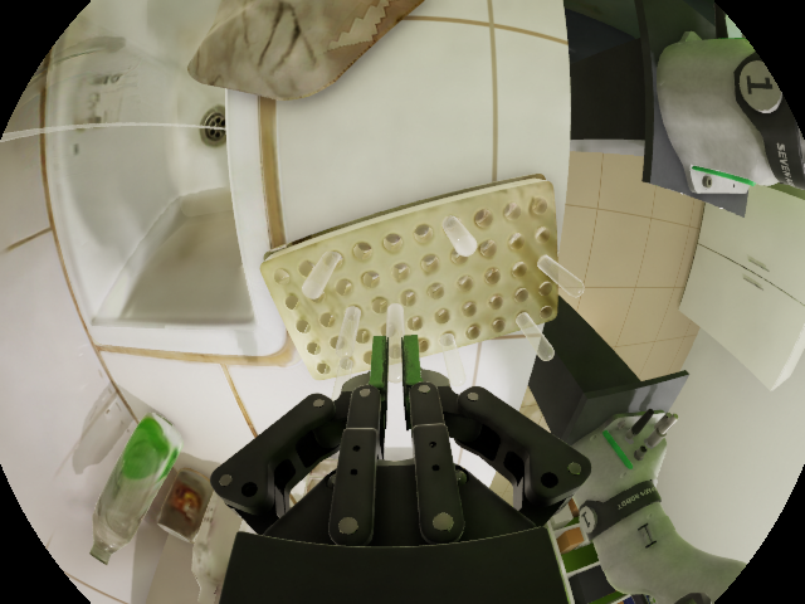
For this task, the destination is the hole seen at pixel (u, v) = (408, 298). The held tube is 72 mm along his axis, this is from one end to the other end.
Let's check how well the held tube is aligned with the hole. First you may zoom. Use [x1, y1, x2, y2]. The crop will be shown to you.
[340, 250, 470, 380]
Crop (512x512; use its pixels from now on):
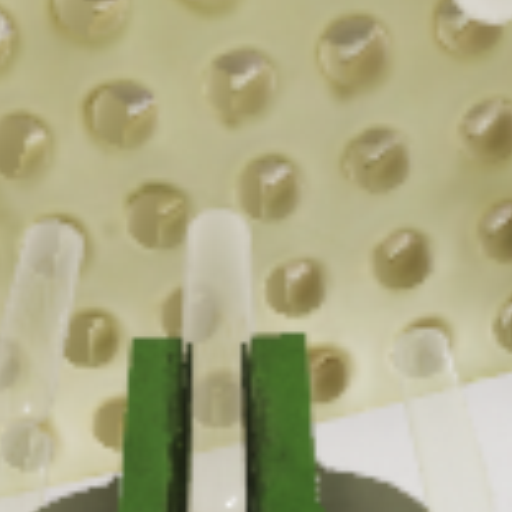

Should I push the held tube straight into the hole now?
No. Shift the held tube 9.4 mm right and 2.7 mm to the near side. Then slide it straight in.
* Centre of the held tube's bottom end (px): (218, 237)
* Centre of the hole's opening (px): (268, 191)
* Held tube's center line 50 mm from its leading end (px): (219, 405)
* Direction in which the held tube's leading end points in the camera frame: [-0.02, -0.43, 0.90]
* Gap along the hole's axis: 11.4 mm
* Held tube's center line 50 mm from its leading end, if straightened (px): (220, 410)
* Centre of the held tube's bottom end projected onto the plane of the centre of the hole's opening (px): (218, 207)
